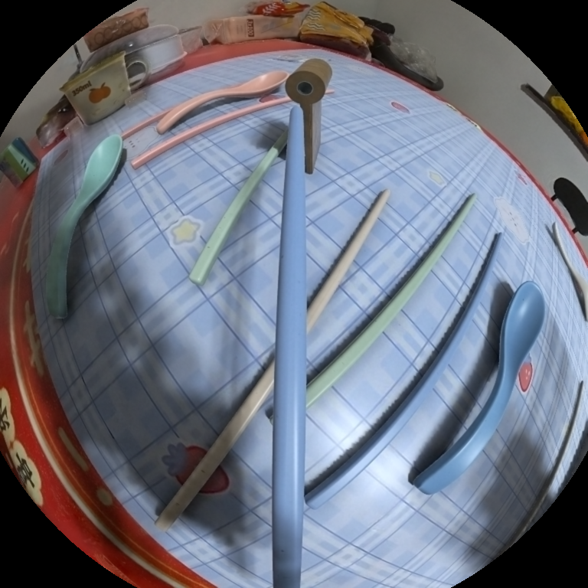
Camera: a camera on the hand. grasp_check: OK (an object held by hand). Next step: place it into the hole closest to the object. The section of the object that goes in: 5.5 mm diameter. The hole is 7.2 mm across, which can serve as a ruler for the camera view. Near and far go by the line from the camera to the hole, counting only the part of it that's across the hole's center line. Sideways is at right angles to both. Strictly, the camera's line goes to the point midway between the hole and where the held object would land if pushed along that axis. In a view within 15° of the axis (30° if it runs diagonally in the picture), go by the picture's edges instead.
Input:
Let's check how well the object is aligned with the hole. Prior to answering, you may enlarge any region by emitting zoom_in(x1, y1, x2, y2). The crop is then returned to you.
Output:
zoom_in(260, 60, 360, 160)
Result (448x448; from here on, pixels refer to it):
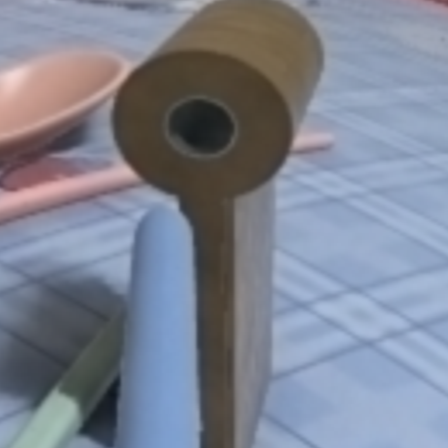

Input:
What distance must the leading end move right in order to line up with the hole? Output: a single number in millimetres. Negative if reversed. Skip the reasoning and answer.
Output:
-1.6

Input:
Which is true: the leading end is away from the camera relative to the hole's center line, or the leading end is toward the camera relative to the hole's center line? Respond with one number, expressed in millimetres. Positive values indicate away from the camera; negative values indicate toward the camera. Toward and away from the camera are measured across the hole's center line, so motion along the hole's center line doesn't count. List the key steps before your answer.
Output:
Leading end at (164, 213), hole at (200, 127)
Gap along the axis ≈ 22.9 mm
Pushed straight in, it lands at (205, 145)
Its miss has a component of 13.3 px away from the camera
Scale that way ≈ 7.83 px/mm
Offset = 13.3 / 7.83 = 1.7 mm
Answer: +1.7

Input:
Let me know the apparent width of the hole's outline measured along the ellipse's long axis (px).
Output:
68 px

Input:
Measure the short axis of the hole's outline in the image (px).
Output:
56 px

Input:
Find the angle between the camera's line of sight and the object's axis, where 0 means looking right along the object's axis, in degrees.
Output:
25°

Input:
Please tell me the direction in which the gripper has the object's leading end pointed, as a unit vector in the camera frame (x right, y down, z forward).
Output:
[0.02, -0.95, 0.32]
